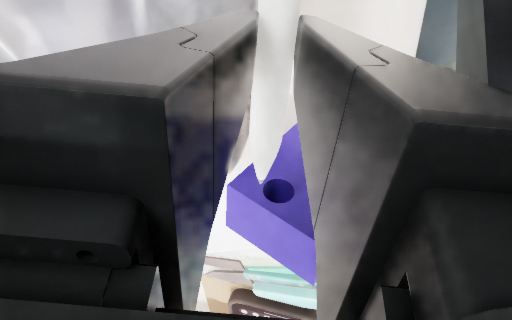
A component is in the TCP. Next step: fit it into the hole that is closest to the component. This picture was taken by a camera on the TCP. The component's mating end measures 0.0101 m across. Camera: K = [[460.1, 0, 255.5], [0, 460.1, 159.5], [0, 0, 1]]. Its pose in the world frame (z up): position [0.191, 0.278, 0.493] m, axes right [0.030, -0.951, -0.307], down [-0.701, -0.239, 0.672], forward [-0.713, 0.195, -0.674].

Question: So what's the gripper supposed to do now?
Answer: Shift the component 6.7 mm right and 9.8 mm away from the camera. Then guide it straight in.
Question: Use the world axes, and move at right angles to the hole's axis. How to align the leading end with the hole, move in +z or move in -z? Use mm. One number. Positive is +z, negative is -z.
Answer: -10.9
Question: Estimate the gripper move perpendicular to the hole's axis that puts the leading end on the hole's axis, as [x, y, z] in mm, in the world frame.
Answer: [-0.1, -4.6, -10.9]
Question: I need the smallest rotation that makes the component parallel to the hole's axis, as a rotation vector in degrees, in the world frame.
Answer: [0, 0, 0]
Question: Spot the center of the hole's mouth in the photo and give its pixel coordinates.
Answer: (278,190)
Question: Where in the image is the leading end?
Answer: (260,183)
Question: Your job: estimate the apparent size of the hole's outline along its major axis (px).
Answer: 32 px
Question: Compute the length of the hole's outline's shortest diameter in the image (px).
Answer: 24 px
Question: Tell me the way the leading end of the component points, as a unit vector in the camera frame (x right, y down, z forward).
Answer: [-0.06, 0.69, 0.72]
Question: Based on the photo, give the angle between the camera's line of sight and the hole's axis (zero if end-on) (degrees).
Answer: 40.6 degrees
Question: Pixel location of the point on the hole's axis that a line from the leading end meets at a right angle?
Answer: (282,165)
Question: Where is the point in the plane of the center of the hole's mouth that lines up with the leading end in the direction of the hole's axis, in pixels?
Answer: (258,208)
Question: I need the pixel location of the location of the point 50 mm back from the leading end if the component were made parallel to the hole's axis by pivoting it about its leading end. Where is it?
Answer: (272,58)
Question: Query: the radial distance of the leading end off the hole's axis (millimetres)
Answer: 11.8 mm
